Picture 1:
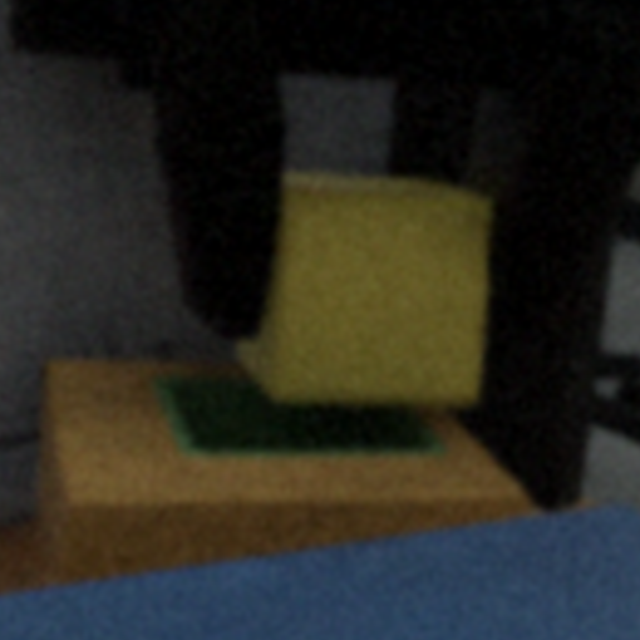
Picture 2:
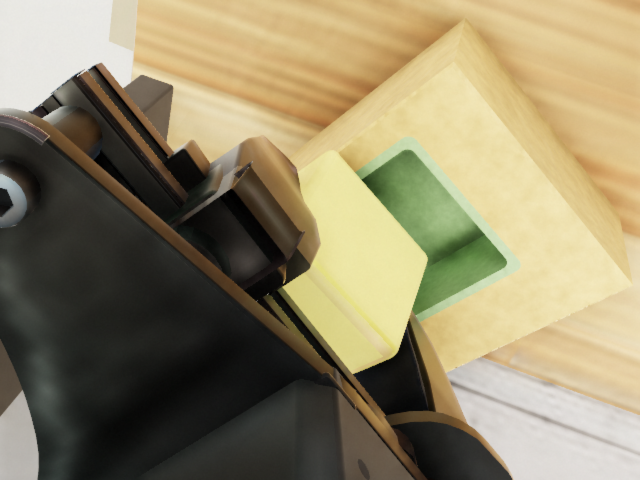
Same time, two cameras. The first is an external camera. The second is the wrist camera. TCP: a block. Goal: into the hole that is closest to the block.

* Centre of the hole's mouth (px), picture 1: [293, 413]
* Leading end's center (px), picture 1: [352, 385]
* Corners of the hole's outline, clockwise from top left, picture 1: [164, 380], [375, 382], [434, 450], [195, 451]
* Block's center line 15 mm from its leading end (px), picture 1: [360, 284]
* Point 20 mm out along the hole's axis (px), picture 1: [303, 275]
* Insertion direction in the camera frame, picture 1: [-0.08, 0.96, 0.25]
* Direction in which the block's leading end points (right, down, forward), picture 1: [-0.08, 0.98, 0.17]
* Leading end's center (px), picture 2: [333, 232]
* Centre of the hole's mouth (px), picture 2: [399, 244]
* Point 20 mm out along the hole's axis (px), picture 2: [383, 303]
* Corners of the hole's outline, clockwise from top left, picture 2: [295, 226], [409, 146], [510, 264], [392, 327]
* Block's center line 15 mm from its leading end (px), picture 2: [310, 276]
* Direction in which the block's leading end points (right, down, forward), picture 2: [0.31, -0.56, 0.77]
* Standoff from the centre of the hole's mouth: 2 mm
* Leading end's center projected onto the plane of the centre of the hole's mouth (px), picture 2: [334, 229]
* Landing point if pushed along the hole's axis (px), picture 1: [351, 395]
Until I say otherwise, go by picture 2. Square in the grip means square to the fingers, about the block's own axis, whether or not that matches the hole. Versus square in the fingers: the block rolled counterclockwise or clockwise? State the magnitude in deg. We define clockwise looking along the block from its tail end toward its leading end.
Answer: Counterclockwise, 6°
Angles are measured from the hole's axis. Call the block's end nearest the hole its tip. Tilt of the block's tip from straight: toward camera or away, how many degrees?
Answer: Toward, 4°
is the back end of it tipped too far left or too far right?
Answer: left
